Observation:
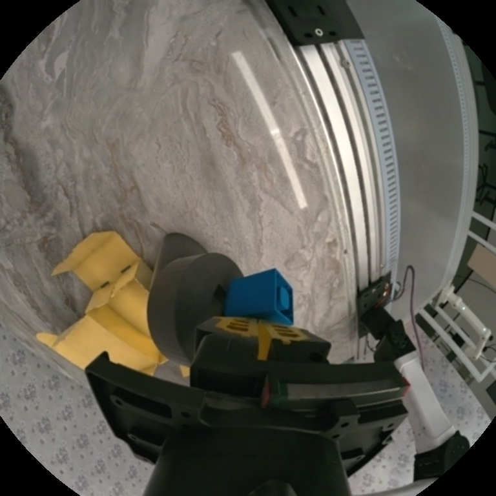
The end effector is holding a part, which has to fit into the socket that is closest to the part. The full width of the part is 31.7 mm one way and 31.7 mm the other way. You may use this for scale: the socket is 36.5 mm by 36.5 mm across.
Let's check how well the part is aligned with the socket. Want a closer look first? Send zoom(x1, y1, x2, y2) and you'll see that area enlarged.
zoom(190, 240, 320, 370)
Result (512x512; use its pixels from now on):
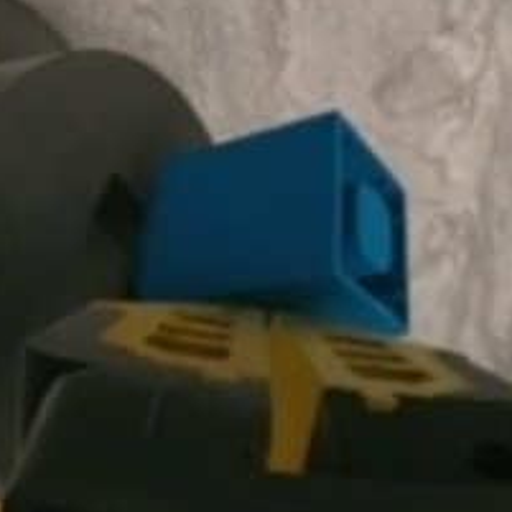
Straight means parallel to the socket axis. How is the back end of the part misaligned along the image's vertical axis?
Tilted up
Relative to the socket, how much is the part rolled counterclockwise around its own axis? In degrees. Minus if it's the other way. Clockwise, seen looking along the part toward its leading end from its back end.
9
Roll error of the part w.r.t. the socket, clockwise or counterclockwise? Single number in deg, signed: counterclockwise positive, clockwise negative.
9
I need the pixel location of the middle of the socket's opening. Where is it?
(128, 288)
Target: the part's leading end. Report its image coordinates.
(179, 265)
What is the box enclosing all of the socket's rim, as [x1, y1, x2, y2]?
[46, 168, 193, 402]
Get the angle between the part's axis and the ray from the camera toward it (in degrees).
56
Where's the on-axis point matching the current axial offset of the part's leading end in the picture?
(181, 290)
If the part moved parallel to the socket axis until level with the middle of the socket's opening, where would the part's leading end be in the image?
(126, 265)
